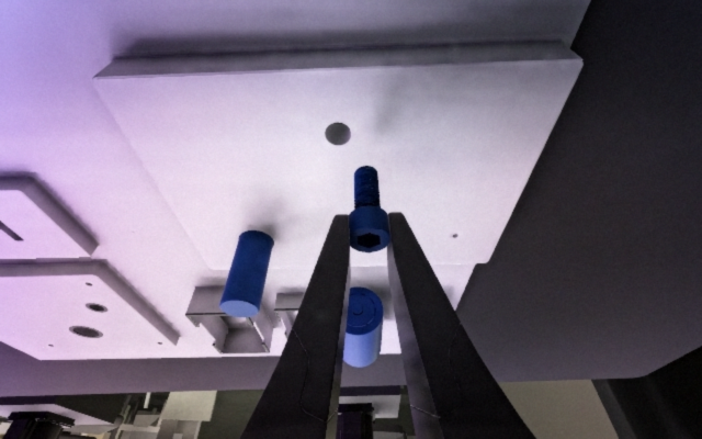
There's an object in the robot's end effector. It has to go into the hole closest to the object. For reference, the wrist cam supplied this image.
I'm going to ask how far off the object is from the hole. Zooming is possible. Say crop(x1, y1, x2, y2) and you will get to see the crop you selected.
crop(270, 90, 460, 280)
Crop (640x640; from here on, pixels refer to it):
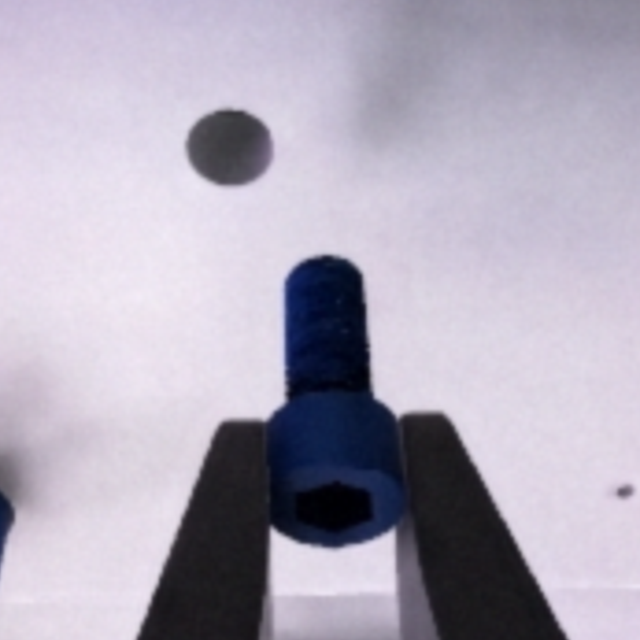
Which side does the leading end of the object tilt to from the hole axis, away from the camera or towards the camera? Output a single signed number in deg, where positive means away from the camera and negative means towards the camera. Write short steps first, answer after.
Leading end at (323, 282)
20 mm back along its center line: (331, 432)
If it were straight, that would be at (331, 425)
The difference has a component of 7.5 px away from the camera
At about 7.63 px/mm, that's 7.5 / 7.63 = 1.0 mm
Its tail end leans asin(1.0 / 20) = 3° that way, so its leading end points towards the camera
Answer: -3
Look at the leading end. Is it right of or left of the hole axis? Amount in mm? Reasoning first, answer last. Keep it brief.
Leading end at (323, 282), hole at (230, 149)
Gap along the axis ≈ 12.3 mm
Pushed straight in, it lands at (319, 210)
Its miss has a component of 88.1 px right
Scale that way ≈ 9.37 px/mm
Offset = 88.1 / 9.37 = 9.4 mm
Answer: Right, 9.4 mm
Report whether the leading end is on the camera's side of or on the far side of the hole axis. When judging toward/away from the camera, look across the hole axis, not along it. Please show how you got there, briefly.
Leading end at (323, 282), hole at (230, 149)
Gap along the axis ≈ 12.3 mm
Pushed straight in, it lands at (319, 210)
Its miss has a component of 62.2 px away from the camera
Scale that way ≈ 7.97 px/mm
Offset = 62.2 / 7.97 = 7.8 mm
Answer: Far side
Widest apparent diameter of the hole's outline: 86 px
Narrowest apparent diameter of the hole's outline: 74 px
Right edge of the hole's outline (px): (273, 148)
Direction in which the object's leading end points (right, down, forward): [-0.01, -0.77, 0.64]
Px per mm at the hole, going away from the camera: 8.4
